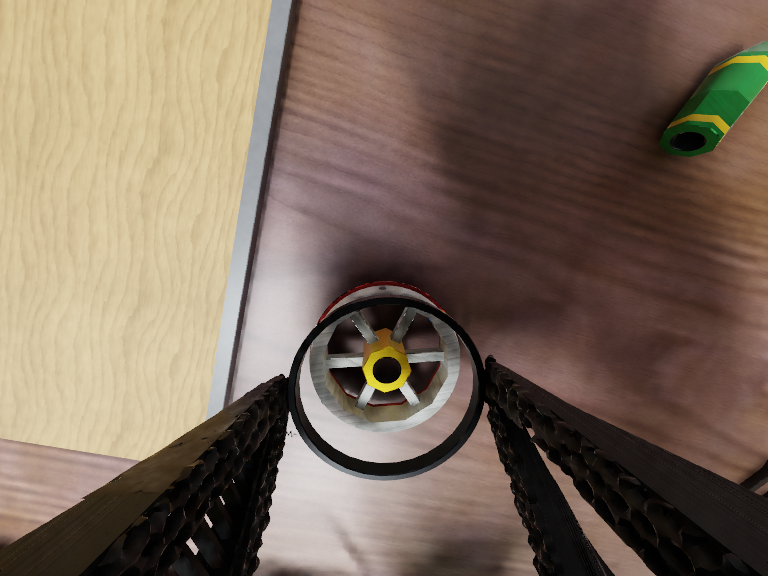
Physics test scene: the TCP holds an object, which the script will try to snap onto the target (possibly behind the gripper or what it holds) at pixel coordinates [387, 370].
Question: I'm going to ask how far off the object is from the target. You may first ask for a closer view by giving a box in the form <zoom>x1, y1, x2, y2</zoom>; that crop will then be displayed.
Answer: <zoom>250, 230, 530, 510</zoom>
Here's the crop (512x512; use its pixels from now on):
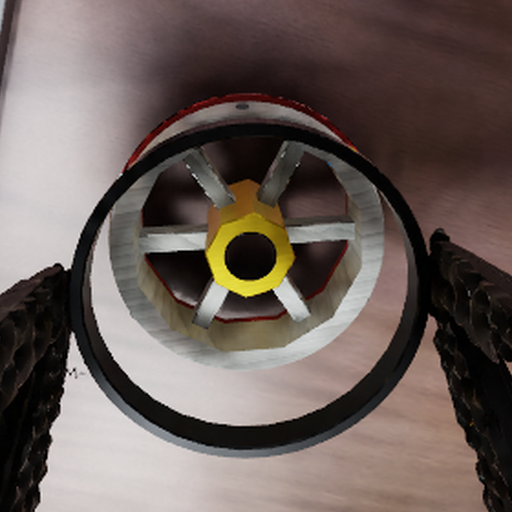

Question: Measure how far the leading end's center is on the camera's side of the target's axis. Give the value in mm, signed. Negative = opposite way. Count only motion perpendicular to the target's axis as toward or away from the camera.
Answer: -3

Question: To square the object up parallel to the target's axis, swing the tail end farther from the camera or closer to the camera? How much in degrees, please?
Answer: farther, 1 deg

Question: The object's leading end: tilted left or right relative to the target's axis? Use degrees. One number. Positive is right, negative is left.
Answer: +1
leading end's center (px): (251, 285)
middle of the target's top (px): (250, 257)
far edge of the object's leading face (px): (270, 433)
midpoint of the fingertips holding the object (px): (251, 275)
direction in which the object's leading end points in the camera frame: [-0.04, -0.16, 0.99]
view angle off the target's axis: 28 deg

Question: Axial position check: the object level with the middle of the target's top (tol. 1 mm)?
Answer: no
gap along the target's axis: 7 mm
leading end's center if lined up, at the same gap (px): (253, 273)
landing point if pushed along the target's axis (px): (249, 268)
